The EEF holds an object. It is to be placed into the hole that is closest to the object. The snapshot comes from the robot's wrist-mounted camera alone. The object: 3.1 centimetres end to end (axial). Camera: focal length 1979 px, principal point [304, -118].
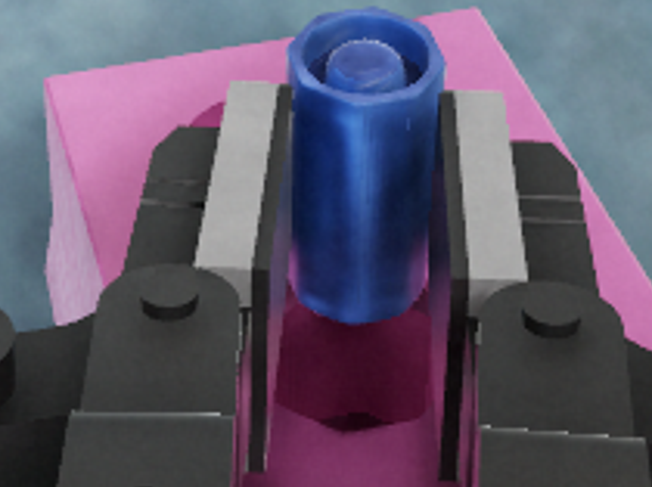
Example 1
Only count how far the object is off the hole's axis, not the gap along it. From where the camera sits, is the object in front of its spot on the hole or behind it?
behind

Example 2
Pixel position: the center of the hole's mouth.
[355, 359]

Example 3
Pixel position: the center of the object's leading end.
[356, 274]

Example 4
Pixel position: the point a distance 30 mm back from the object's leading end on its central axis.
[366, 61]

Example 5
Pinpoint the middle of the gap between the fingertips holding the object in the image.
[361, 199]

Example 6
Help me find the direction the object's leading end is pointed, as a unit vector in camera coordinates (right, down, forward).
[-0.02, 0.84, 0.54]

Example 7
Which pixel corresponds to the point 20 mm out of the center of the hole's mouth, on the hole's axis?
[360, 214]

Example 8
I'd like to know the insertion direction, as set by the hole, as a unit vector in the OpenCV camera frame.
[-0.01, 0.85, 0.52]

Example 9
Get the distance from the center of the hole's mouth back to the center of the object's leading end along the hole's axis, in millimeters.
1.4 mm

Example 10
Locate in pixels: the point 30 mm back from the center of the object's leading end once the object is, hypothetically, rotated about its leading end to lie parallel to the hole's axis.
[363, 56]

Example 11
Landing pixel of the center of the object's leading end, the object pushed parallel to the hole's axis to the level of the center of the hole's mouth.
[356, 284]
